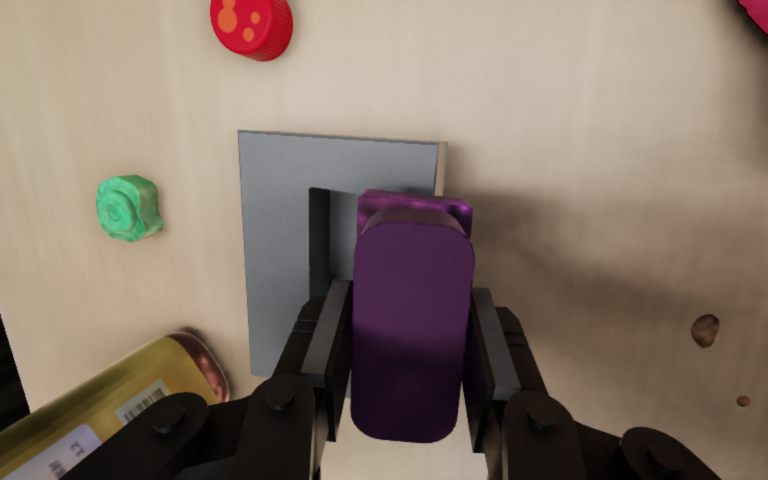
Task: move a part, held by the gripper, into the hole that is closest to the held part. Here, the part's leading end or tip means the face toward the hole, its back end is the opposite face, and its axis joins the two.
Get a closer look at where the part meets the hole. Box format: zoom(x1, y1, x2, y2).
zoom(220, 10, 630, 420)
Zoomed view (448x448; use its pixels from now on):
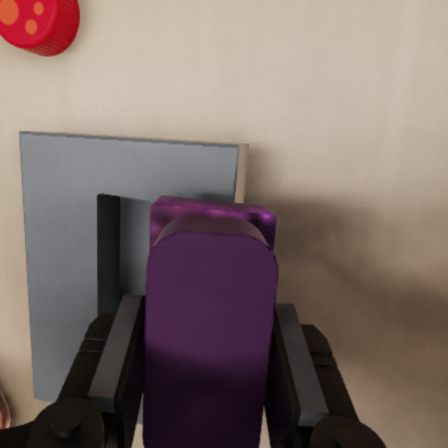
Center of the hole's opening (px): [138, 288]
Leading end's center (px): [205, 304]
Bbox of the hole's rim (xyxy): [96, 193, 186, 375]
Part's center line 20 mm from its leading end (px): [205, 333]
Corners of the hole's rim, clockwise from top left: [96, 193], [186, 202], [176, 375], [97, 359]
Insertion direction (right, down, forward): [0.26, -0.26, 0.93]
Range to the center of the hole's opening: 14.8 cm
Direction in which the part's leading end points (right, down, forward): [0.07, -0.26, 0.96]
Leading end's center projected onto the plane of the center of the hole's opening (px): [215, 286]
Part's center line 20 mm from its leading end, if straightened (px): [190, 333]
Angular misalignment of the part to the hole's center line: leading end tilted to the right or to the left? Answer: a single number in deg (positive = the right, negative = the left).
-11
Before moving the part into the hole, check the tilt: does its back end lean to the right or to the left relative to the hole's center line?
Right
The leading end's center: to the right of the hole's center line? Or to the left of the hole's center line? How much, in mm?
Right, 28 mm
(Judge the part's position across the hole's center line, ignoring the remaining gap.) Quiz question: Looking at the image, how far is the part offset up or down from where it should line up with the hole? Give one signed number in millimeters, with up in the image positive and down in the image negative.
+3 mm
